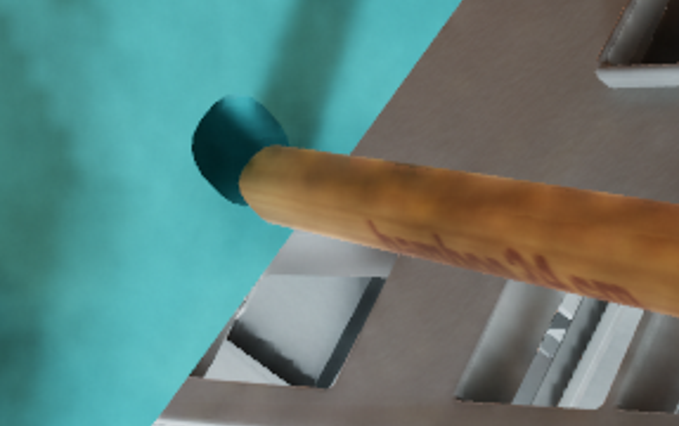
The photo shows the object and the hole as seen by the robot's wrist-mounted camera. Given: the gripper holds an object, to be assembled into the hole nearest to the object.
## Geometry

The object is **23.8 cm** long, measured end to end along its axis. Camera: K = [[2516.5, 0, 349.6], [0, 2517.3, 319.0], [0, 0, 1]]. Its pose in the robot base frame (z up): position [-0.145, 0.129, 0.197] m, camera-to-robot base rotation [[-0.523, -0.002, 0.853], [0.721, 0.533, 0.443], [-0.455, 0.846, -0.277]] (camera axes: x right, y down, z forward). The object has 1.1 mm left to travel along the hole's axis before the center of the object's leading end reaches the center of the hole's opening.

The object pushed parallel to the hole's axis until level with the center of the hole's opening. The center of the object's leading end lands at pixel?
(264, 184)
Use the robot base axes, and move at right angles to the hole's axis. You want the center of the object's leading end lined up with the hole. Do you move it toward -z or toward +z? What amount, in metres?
-z, 0.0014 m
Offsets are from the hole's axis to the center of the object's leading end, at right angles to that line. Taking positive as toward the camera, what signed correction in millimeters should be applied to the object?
+2.2 mm
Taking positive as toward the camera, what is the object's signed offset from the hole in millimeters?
-2.2 mm
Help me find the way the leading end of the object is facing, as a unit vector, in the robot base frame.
[0.99, 0.03, -0.16]
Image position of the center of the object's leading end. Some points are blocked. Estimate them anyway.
(270, 183)
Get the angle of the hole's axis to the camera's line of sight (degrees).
29°
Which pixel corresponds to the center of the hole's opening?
(241, 149)
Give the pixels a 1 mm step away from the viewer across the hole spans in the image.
9.1
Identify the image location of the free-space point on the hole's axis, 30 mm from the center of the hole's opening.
(411, 130)
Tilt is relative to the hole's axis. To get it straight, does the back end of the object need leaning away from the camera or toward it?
Away from the camera
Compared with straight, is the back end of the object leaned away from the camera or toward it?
Toward the camera
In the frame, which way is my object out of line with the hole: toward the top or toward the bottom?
bottom
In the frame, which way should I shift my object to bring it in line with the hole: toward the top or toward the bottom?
top
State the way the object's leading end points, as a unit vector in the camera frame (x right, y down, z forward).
[-0.42, -0.12, 0.90]
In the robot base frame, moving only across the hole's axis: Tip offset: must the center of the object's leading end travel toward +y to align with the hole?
no
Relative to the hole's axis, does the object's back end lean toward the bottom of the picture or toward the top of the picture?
down
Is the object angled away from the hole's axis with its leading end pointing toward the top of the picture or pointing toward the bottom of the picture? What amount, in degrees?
up, 6°
